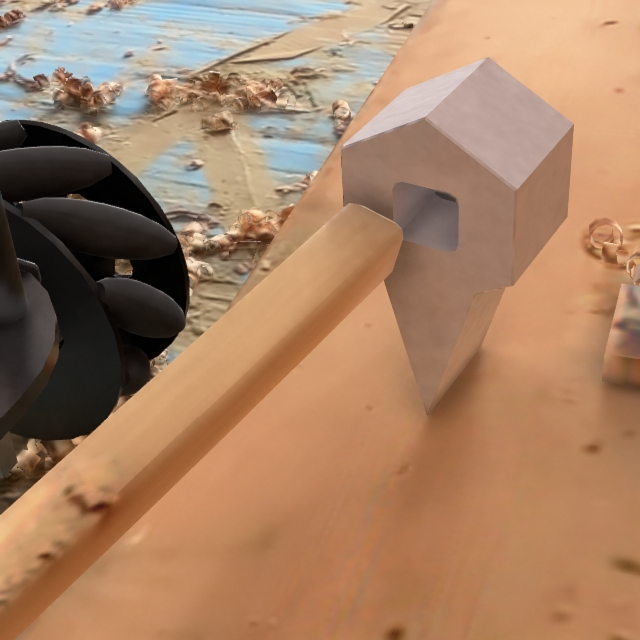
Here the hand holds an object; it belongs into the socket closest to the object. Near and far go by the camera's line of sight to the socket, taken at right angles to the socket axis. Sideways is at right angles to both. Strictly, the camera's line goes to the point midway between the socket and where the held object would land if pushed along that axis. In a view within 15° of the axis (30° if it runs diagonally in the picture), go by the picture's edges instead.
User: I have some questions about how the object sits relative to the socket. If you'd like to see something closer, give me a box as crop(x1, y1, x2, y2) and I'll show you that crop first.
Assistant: crop(220, 50, 530, 360)
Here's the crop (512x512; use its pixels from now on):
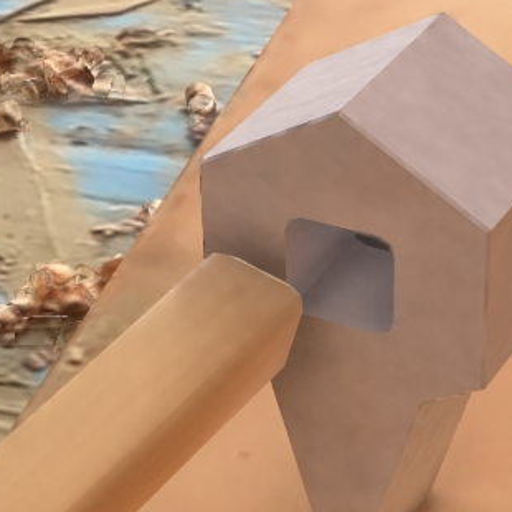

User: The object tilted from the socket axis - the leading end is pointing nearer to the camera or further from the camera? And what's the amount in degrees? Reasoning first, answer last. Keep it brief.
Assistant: If it were straight, the object would be seen about 43° from end-on
It's seen about 39° from end-on
Its back end leans 43 - 39 = 4° nearer to the camera, so its leading end points further from the camera
Answer: 4 degrees further

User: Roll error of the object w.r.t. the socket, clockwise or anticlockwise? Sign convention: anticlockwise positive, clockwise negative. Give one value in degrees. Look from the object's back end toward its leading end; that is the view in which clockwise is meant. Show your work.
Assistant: Across its leading end, its midline runs from x=209, y=282 to x=297, y=329
Matched to the socket, that would run from x=207, y=294 to x=299, y=317
So it's rolled about 16° clockwise
Answer: -16

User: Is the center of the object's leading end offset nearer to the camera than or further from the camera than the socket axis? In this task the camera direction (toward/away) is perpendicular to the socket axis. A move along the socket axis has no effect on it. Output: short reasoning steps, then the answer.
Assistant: Leading end at x=253, y=305, socket at x=339, y=276
Gap along the axis ≈ 5.6 mm
Pushed straight in, it lands at x=268, y=290
Its miss has a component of 59.2 px further from the camera
Scale that way ≈ 4.32 px/mm
Offset = 59.2 / 4.32 = 13.7 mm
Answer: further

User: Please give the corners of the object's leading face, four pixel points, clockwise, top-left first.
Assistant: x=220, y=244, x=310, y=291, x=284, y=366, x=198, y=319

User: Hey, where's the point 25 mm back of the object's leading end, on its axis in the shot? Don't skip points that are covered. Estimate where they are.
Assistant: x=184, y=370

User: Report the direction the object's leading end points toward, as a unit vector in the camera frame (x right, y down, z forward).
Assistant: [0.49, -0.48, 0.73]

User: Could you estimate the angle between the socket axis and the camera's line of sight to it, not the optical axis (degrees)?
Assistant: 41

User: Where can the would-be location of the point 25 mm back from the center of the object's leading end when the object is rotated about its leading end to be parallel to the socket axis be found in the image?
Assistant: x=180, y=379

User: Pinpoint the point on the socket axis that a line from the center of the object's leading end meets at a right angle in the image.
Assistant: x=324, y=292

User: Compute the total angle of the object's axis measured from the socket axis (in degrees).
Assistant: 5
